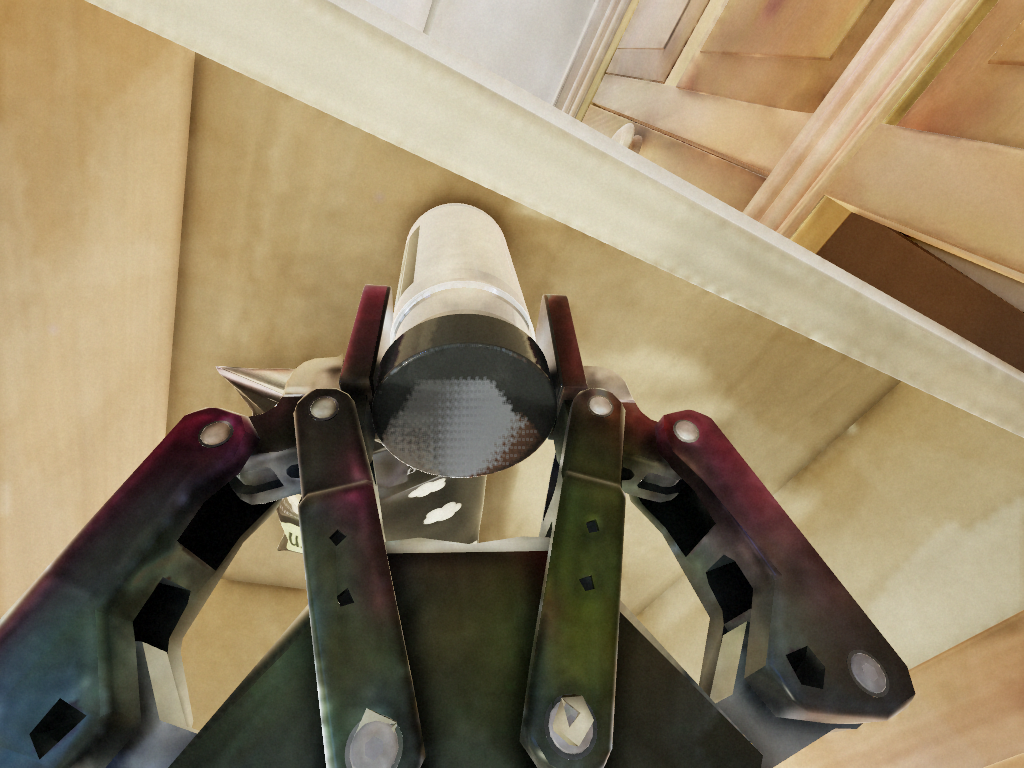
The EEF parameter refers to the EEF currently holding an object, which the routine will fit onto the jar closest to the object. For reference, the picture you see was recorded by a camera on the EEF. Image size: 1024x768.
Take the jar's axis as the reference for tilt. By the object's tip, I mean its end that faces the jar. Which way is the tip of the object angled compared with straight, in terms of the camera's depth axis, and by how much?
Toward the camera, 4°
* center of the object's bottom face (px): [465, 386]
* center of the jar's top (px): [465, 374]
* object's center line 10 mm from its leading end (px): [466, 413]
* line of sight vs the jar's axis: 35 degrees
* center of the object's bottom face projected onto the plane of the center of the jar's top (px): [464, 375]
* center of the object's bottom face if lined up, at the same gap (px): [466, 386]
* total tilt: 4 degrees
